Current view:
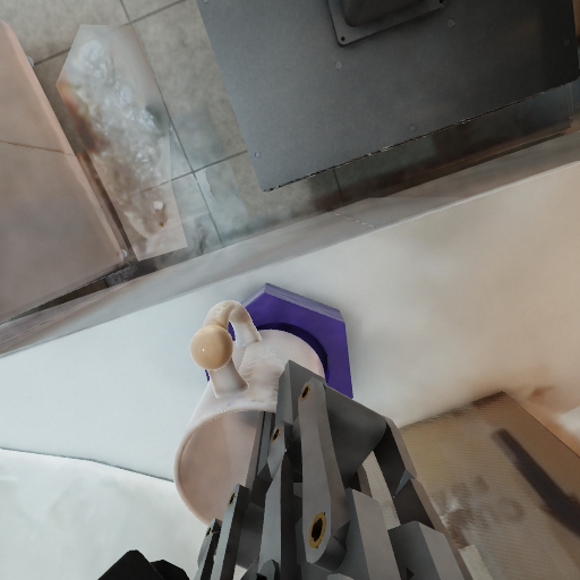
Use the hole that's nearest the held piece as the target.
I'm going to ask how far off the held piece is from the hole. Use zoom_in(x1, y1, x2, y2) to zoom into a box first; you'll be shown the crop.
zoom_in(160, 280, 390, 510)
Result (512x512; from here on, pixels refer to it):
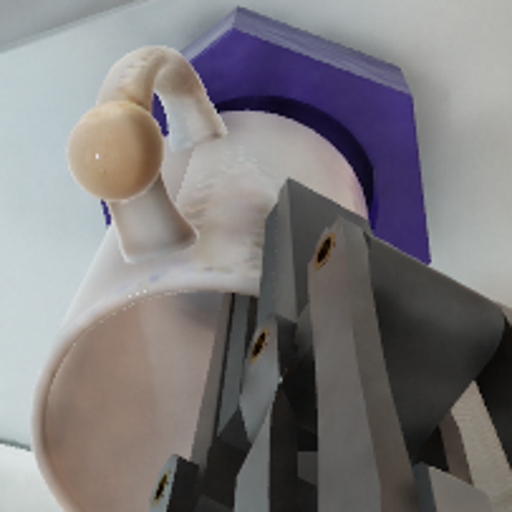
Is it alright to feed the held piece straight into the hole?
Not yet. Shift the held piece 5.1 mm right and 3.8 mm farther from the camera. Then slide it straight in.
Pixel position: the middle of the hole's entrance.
(262, 204)
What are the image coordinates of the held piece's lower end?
(247, 218)
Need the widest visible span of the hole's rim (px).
232
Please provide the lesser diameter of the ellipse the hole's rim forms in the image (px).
208
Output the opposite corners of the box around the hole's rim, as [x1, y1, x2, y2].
[147, 95, 378, 304]
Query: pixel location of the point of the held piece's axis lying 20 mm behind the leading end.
(242, 250)
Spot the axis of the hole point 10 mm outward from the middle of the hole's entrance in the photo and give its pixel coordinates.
(261, 218)
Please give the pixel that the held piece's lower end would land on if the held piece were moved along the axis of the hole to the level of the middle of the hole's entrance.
(249, 193)
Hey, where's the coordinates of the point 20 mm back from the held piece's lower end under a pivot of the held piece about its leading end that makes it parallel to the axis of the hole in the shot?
(243, 250)
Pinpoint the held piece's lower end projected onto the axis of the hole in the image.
(261, 229)
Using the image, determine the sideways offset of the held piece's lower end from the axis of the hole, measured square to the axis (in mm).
6.4
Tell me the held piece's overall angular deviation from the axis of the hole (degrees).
1
